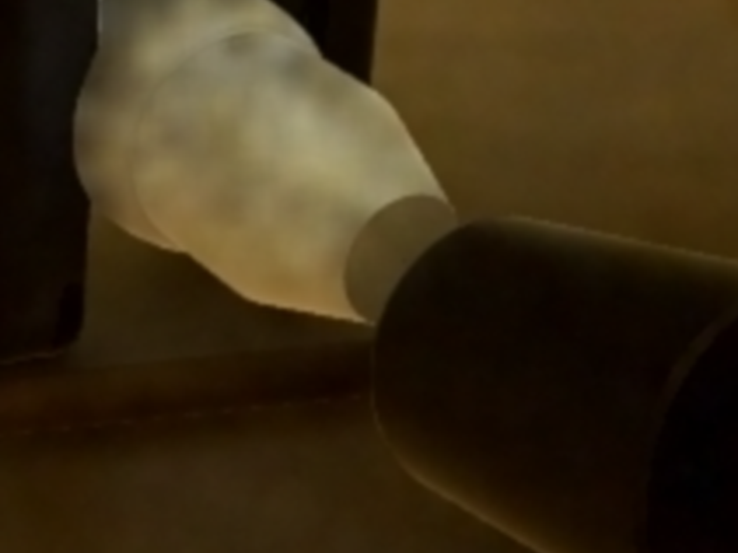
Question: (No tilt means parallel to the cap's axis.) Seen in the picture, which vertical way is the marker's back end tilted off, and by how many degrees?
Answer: Up, 10.5°
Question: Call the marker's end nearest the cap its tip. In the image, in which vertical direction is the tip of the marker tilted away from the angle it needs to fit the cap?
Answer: Down
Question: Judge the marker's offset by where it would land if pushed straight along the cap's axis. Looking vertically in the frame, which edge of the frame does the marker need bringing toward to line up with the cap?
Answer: The bottom edge
